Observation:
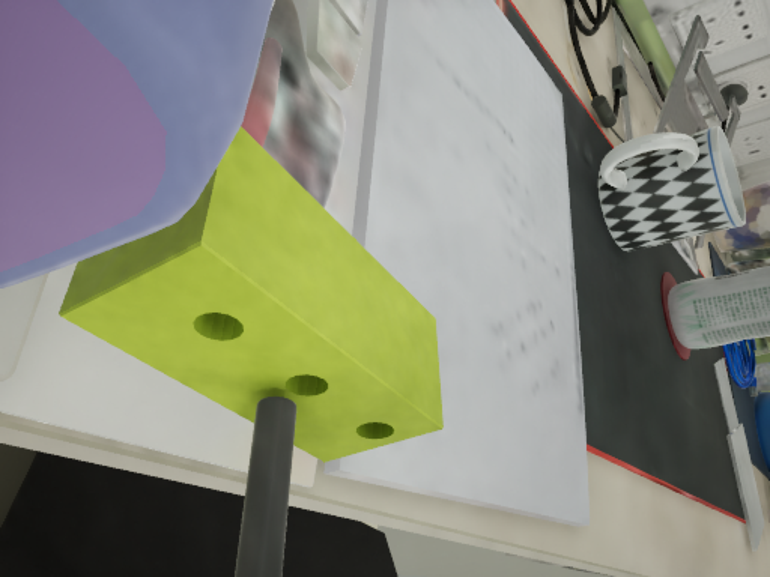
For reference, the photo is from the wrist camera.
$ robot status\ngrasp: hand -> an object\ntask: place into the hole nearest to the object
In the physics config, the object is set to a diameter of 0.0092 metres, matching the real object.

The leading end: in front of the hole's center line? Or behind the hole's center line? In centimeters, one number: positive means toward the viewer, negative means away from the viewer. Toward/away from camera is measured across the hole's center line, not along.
-0.41

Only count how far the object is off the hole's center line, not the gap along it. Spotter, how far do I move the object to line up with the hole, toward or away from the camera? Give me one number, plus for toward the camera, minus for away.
+4.1 mm

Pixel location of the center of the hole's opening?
[306, 385]

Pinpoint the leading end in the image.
[277, 403]

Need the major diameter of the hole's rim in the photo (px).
43

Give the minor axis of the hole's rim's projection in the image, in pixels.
21

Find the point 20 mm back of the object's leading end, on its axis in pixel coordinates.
[267, 490]

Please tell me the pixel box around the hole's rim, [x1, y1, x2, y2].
[285, 374, 328, 395]

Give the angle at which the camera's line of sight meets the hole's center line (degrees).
61

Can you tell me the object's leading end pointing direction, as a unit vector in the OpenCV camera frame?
[0.00, -0.81, 0.59]

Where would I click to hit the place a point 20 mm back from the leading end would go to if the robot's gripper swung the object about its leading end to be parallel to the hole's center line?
[268, 489]

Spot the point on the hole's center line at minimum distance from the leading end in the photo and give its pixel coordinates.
[306, 396]

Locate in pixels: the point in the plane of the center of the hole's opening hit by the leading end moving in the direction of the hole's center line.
[278, 392]
